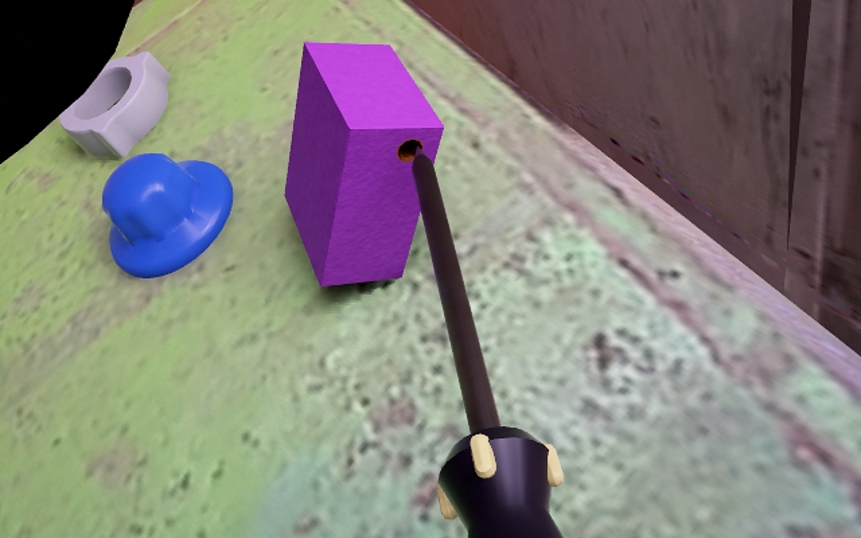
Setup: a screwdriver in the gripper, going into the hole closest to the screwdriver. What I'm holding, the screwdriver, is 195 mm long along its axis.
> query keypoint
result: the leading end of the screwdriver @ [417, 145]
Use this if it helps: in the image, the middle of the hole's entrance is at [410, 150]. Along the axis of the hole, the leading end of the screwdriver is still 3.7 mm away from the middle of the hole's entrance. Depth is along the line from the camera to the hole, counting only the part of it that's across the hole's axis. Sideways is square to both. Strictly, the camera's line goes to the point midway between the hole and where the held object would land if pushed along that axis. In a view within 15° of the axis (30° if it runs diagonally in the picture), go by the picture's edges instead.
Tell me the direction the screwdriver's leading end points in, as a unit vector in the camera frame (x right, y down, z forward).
[-0.15, -0.69, 0.71]
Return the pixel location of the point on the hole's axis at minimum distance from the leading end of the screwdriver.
[414, 158]
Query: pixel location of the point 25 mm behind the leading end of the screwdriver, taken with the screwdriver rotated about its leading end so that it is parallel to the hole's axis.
[452, 203]
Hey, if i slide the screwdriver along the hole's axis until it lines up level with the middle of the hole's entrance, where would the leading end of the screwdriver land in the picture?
[412, 137]
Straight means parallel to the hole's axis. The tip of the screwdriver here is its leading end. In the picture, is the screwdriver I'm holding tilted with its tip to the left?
No
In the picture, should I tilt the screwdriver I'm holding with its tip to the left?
Yes
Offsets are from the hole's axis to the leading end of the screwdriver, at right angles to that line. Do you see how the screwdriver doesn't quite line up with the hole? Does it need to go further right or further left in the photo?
It needs to go further left.
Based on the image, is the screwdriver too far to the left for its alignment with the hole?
No
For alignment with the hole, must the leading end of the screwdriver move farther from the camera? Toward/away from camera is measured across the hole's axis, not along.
yes
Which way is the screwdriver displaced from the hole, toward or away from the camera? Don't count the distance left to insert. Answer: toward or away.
toward
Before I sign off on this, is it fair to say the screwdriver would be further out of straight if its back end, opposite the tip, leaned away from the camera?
No
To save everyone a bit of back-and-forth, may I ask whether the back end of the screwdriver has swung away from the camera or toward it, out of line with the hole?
Toward
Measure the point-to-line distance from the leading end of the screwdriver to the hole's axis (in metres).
0.0043
